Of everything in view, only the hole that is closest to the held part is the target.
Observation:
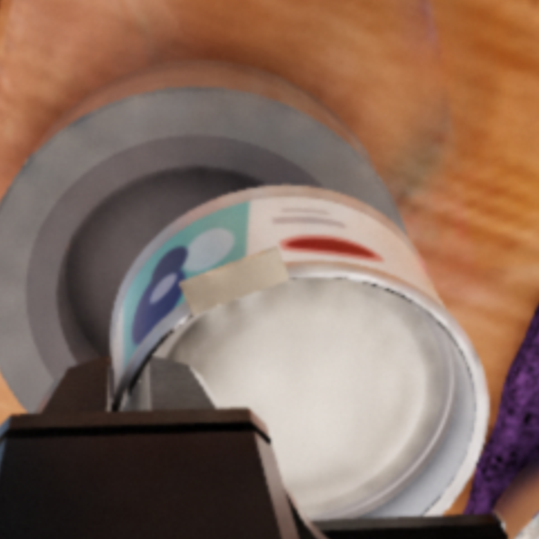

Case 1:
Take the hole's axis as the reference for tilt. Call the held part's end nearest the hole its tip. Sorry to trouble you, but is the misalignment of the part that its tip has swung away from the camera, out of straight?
No
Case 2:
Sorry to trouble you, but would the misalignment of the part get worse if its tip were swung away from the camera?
No
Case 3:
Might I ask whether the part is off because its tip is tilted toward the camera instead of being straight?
Yes
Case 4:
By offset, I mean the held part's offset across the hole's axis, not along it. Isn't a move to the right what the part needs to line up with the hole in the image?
No
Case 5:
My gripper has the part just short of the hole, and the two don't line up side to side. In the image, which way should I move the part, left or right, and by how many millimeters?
Left, 16.7 mm
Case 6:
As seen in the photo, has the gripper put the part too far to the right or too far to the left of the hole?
It has put it too far to the right.
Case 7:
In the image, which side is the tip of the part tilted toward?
Left
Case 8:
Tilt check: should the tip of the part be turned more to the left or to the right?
right
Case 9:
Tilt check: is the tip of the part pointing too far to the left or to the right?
left
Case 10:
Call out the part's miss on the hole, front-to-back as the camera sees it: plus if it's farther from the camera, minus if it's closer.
-9.5 mm
